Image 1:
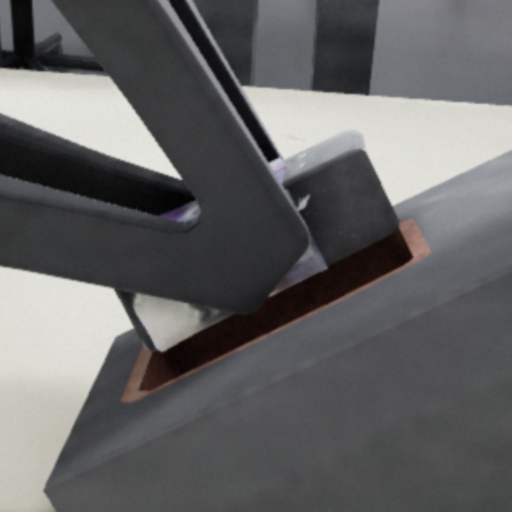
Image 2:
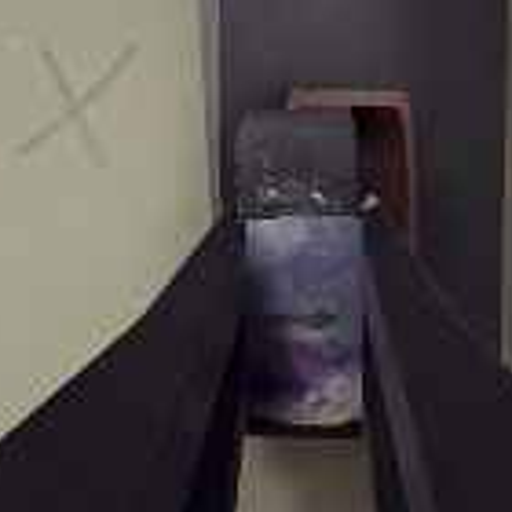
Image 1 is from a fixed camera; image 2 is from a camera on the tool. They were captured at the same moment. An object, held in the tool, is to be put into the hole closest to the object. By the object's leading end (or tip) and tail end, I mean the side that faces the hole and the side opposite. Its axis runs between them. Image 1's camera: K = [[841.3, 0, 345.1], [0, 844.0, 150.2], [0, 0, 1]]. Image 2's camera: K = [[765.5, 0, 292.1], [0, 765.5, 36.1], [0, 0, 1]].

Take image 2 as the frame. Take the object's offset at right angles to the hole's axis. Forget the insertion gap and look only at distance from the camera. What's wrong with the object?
Too close to the camera.

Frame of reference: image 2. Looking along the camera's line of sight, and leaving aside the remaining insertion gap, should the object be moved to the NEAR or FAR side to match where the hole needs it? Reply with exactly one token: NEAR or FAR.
FAR

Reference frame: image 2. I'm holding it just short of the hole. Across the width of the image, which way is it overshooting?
To the left.

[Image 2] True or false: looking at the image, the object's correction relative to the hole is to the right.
True

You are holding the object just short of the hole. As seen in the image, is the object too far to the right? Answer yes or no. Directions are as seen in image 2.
No
